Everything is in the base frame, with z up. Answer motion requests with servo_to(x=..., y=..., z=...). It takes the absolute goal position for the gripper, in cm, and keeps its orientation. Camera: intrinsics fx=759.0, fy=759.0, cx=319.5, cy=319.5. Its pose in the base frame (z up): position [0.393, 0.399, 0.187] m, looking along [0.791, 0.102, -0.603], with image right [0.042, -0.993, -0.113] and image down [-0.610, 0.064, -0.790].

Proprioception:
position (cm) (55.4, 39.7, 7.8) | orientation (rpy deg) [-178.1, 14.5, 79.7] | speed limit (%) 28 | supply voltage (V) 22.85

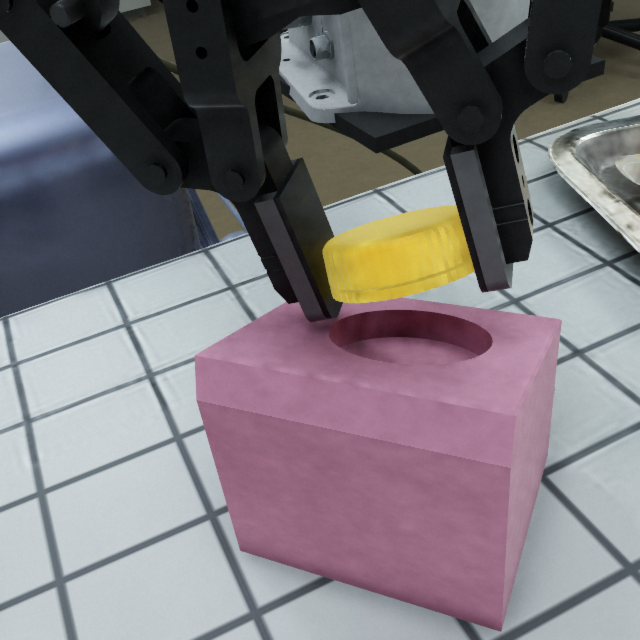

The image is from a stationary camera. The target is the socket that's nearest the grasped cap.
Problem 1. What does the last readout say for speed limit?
28%
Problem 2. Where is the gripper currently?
(55.4, 39.7, 7.8)
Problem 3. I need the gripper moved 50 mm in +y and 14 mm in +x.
servo_to(x=56.8, y=44.7, z=7.8)
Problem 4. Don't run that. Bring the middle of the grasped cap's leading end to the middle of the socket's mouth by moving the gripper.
servo_to(x=54.9, y=39.8, z=6.3)
